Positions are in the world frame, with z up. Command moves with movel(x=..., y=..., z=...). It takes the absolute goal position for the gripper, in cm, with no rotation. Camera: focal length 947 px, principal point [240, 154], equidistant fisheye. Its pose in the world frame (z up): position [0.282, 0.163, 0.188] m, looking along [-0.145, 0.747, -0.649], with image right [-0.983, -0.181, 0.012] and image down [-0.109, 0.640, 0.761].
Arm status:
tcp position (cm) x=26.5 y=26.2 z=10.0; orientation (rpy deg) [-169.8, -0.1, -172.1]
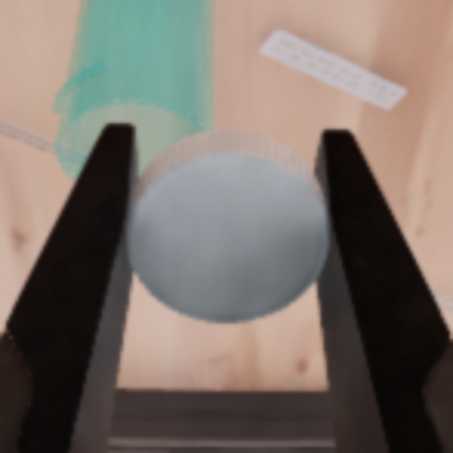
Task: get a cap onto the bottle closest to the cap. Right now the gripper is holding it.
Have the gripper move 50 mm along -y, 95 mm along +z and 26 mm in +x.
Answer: movel(x=29.1, y=21.2, z=19.5)
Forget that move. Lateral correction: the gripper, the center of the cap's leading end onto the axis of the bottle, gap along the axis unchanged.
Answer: movel(x=27.8, y=26.4, z=10.0)
